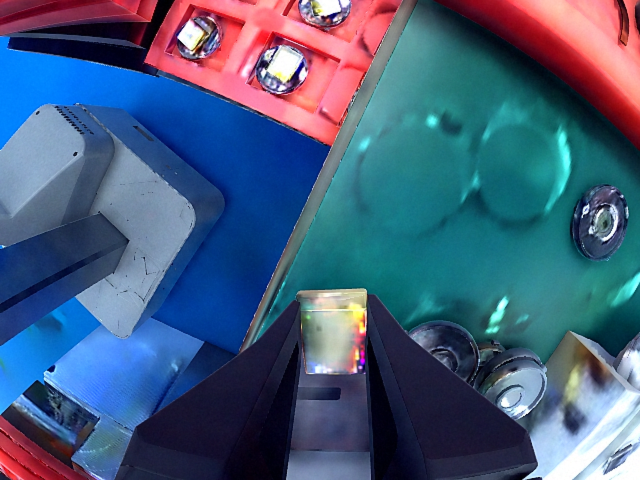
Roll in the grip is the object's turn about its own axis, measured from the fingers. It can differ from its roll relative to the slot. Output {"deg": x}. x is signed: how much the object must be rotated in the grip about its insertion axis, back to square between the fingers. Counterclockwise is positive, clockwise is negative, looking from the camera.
{"deg": 4}
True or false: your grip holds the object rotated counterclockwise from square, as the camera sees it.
False
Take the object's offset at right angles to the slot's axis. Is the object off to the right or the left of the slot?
It's off to the right.
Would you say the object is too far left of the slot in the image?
No
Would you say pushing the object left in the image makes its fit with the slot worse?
No
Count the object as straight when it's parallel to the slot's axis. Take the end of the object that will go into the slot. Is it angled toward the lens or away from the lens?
Toward the lens
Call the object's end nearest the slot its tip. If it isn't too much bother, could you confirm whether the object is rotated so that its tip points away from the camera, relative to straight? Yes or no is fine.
No
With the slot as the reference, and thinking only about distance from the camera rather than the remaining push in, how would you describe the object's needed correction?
Further from the camera
